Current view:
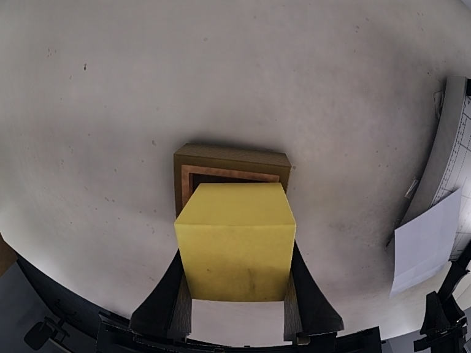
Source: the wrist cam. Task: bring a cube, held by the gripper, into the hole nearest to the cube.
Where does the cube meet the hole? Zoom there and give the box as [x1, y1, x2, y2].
[170, 140, 370, 340]
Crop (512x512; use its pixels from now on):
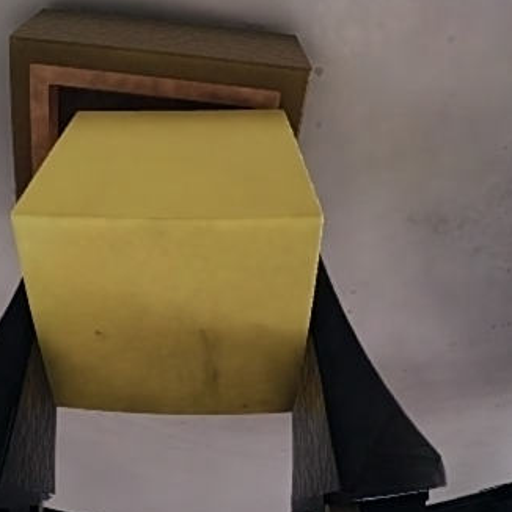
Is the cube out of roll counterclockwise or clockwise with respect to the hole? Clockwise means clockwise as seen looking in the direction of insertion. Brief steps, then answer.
Across its leading end, its midline runs from (85, 199) to (279, 199)
Matched to the hole, that would run from (85, 189) to (278, 210)
So it's rolled about 7° counterclockwise
Answer: counterclockwise
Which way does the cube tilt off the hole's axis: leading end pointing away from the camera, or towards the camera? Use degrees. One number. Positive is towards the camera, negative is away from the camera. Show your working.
Leading end at (181, 200)
50 mm back along its center line: (172, 309)
If it were straight, that would be at (168, 321)
The difference has a component of 11.9 px towards the camera
At about 2.92 px/mm, that's 11.9 / 2.92 = 4.1 mm
Its rear end leans asin(4.1 / 50) = 5° that way, so its leading end points away from the camera
Answer: -5
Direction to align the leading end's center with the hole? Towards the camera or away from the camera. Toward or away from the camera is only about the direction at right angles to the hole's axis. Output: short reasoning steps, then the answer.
Leading end at (181, 200), hole at (144, 184)
Gap along the axis ≈ 3.2 mm
Pushed straight in, it lands at (182, 195)
Its miss has a component of 4.4 px away from the camera
Scale that way ≈ 2.66 px/mm
Offset = 4.4 / 2.66 = 1.7 mm
Answer: towards
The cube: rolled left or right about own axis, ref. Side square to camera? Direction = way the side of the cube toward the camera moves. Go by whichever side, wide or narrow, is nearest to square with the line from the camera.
left
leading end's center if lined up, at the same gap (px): (143, 190)
